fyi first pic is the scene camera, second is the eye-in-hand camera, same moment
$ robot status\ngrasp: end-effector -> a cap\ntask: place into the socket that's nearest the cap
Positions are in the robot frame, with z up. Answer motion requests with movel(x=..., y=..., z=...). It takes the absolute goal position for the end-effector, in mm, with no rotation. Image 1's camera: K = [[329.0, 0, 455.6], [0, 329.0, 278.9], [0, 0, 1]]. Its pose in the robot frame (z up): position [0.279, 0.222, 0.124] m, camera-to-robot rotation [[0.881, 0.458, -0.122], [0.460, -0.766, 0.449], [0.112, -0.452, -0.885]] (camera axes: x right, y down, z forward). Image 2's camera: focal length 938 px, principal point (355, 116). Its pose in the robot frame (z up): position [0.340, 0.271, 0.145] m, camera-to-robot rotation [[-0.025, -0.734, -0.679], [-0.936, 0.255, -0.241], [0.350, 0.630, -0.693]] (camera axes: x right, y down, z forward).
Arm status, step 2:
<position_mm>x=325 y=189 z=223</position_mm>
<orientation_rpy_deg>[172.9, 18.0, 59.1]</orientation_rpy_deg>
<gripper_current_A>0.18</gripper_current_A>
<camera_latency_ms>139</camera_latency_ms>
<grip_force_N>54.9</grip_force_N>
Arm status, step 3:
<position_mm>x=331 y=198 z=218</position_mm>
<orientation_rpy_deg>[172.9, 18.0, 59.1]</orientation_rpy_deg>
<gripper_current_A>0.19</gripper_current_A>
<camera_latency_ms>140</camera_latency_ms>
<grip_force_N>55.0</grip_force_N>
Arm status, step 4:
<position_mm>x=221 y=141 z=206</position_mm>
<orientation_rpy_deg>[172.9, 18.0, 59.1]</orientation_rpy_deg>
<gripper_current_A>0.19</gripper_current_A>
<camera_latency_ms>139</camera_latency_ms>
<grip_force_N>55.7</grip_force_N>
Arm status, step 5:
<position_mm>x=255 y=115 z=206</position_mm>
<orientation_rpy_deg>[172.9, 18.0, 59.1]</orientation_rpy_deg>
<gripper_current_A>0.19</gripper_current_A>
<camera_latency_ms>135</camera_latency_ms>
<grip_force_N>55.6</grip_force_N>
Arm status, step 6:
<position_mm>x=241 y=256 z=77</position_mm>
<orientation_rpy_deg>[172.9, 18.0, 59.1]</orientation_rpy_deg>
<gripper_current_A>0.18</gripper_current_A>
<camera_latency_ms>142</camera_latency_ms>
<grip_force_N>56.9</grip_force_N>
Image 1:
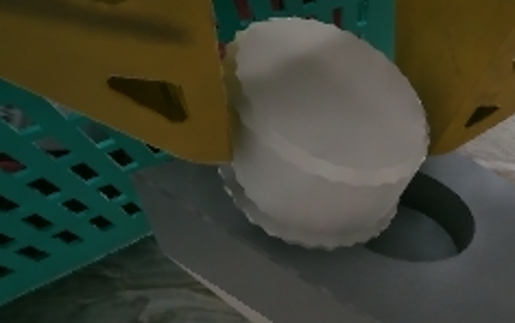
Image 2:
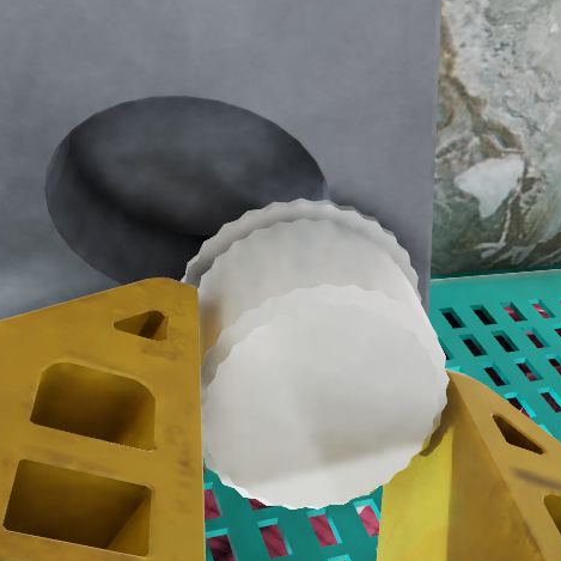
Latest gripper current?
0.18 A

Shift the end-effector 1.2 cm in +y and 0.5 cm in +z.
movel(x=241, y=268, z=82)

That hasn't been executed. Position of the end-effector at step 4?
x=221 y=141 z=206
